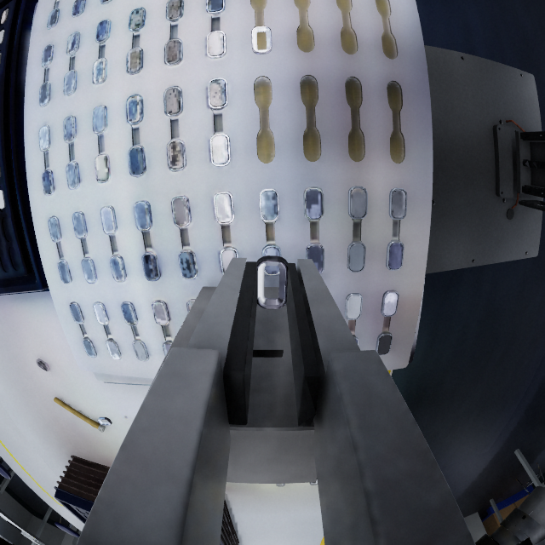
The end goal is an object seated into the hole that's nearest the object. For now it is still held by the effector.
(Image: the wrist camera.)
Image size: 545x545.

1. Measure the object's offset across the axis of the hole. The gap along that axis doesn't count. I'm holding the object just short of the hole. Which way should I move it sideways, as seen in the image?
Left.
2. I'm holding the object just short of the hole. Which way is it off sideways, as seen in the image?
Right.
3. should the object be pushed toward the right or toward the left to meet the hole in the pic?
toward the left
